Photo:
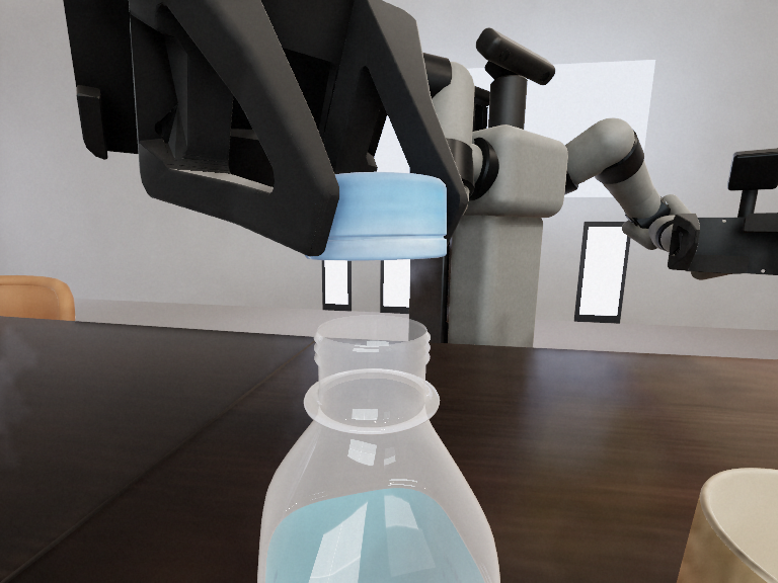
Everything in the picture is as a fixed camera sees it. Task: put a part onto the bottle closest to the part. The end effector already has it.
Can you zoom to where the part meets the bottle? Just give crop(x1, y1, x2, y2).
crop(260, 80, 550, 370)
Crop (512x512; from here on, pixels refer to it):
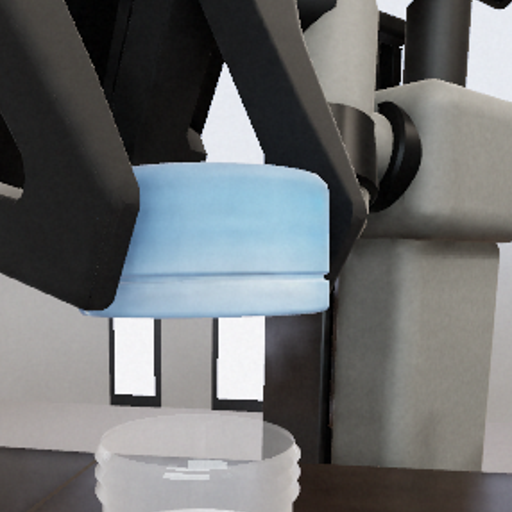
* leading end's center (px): [204, 311]
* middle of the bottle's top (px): [198, 441]
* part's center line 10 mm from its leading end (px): [203, 230]
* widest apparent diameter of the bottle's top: 206 px
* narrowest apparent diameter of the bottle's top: 58 px
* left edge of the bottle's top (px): [94, 441]
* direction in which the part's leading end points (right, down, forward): [0.02, 0.99, 0.14]
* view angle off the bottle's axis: 74°
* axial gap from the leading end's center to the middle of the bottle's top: 17.3 mm
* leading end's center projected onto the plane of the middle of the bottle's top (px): [204, 445]
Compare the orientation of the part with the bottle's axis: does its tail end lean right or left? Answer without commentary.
left
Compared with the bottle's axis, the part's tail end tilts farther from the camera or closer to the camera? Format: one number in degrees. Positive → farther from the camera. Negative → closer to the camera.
2
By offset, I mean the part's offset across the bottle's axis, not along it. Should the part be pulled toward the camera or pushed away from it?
pushed
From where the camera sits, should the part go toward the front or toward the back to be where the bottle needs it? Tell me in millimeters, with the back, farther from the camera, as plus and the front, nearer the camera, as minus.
+1.8 mm
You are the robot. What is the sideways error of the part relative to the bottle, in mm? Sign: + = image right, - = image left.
+0.8 mm
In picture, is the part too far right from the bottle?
Yes
